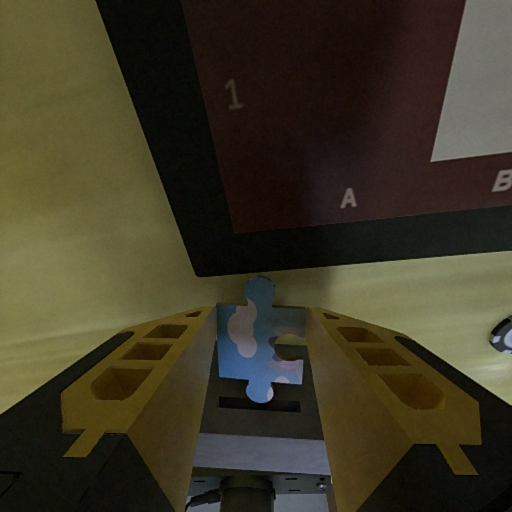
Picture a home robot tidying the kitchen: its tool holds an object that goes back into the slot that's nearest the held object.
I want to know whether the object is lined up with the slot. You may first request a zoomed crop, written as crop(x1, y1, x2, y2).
crop(170, 250, 360, 440)
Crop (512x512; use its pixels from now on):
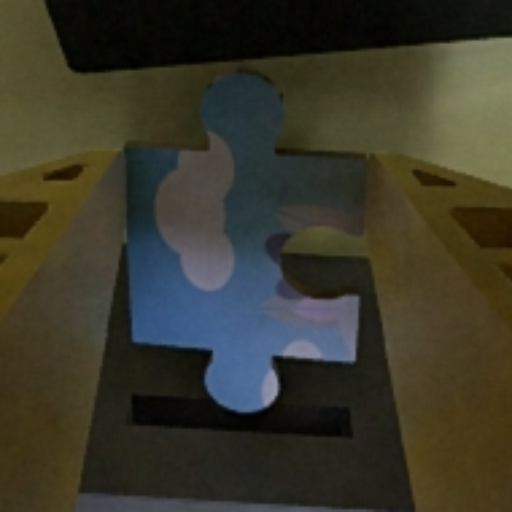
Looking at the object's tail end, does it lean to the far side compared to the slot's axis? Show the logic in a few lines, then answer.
Leading end at [242, 405]
50 mm back along its center line: [242, 179]
If it were straight, that would be at [260, 230]
The difference has a component of 55.2 px to the far side
At about 4.74 px/mm, that's 55.2 / 4.74 = 11.6 mm
Its tail end leans asin(11.6 / 50) = 13° that way, so its leading end points to the near side
Answer: Yes
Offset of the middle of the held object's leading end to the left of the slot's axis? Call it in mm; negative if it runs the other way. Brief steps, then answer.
Leading end at [242, 405], slot at [239, 415]
Gap along the axis ≈ 4.7 mm
Pushed straight in, it lands at [240, 418]
Its miss has a component of 1.3 px right
Scale that way ≈ 5.0 px/mm
Offset = 1.3 / 5.0 = 0.3 mm
Answer: -0.3
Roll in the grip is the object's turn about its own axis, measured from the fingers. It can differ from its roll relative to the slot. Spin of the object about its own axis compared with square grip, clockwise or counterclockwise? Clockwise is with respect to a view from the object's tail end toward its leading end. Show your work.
Across its leading end, its midline runs from [220, 403] to [263, 407]
Square in the fingers, that would run from [220, 405] to [263, 405]
So it's rolled about 6° clockwise
Answer: Clockwise
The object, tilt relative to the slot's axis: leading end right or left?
Right
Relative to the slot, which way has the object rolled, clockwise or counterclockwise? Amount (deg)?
Clockwise, 5°
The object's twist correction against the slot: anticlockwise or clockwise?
The twist correction is anticlockwise.
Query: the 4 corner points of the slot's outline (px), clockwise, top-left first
[130, 394], [349, 407], [353, 438], [125, 424]
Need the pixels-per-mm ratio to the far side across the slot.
5.5
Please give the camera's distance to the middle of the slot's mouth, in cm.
13.7 cm
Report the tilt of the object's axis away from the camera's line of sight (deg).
40°
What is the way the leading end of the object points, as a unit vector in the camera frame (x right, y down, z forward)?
[0.00, 0.97, 0.26]
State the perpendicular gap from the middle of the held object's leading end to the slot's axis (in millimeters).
0.5 mm
